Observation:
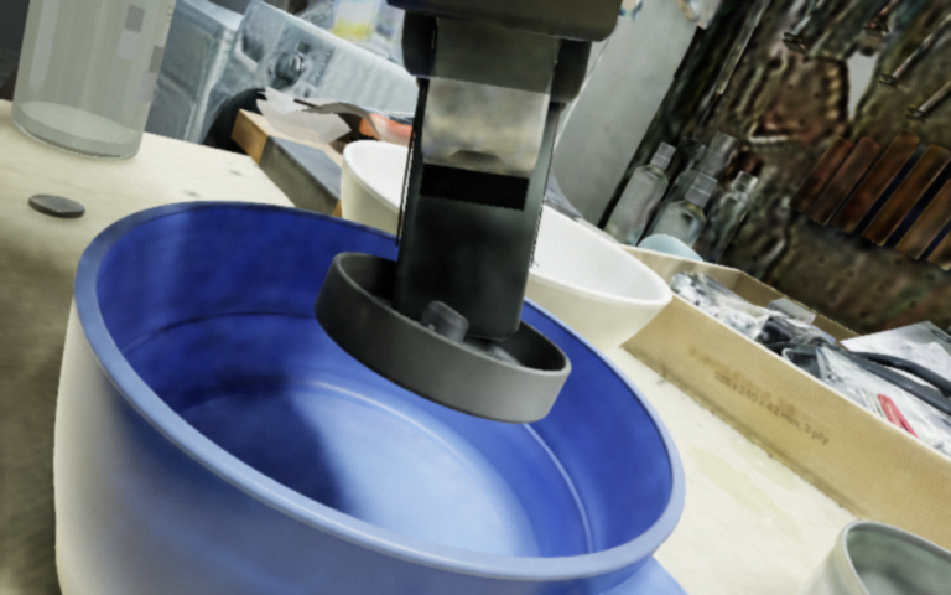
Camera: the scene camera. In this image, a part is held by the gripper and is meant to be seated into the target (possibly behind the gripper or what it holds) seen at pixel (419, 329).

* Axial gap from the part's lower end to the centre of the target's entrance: 5.6 mm
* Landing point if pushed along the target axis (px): (419, 384)
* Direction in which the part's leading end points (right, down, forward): [-0.43, 0.89, 0.17]
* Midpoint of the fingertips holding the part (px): (453, 322)
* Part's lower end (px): (433, 354)
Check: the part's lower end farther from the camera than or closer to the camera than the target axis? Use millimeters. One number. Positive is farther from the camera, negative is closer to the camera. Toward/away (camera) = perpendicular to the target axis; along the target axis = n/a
-19.6
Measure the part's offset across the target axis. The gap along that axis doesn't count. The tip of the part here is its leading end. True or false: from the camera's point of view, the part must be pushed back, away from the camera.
True
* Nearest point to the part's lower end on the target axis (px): (431, 303)
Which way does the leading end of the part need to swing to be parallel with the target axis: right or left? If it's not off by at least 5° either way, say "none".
none
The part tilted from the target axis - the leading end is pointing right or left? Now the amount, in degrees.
1° left
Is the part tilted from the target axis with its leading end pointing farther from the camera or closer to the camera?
Closer
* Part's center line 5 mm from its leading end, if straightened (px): (446, 327)
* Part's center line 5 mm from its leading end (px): (447, 325)
